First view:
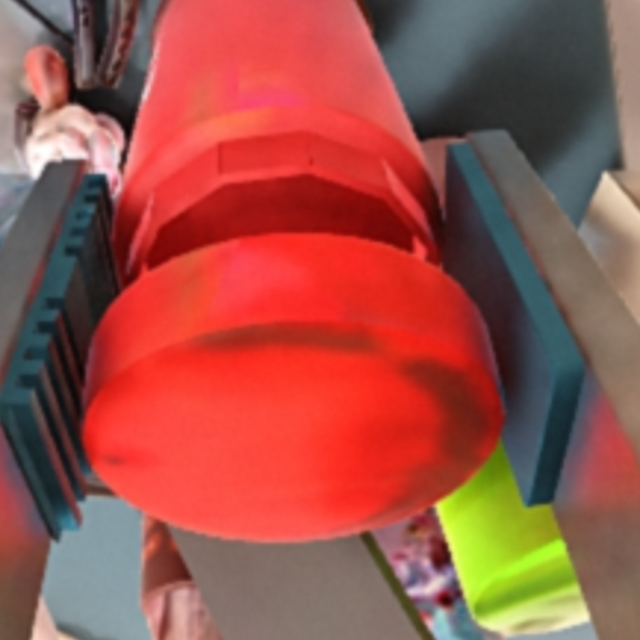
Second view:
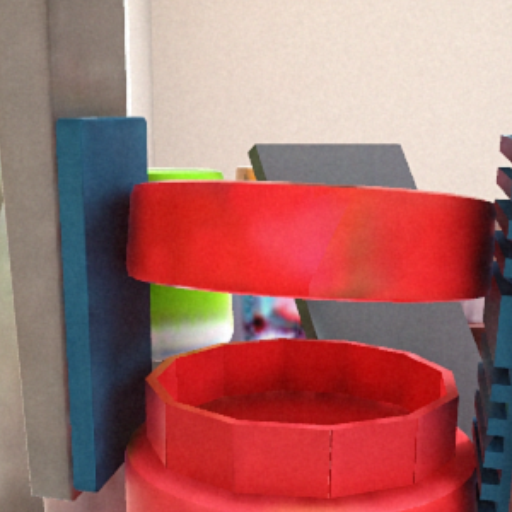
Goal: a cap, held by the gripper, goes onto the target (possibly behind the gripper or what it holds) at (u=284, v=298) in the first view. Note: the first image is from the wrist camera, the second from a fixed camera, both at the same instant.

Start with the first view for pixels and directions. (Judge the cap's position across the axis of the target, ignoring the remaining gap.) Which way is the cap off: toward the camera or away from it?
Away from the camera, 2 mm.

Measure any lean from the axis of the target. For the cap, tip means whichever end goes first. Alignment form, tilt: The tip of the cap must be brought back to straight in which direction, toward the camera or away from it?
The tip must be brought back 6° away from the camera.

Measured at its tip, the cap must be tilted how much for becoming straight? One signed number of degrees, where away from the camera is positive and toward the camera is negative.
+6°

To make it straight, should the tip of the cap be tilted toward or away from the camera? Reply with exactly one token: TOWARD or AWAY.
AWAY
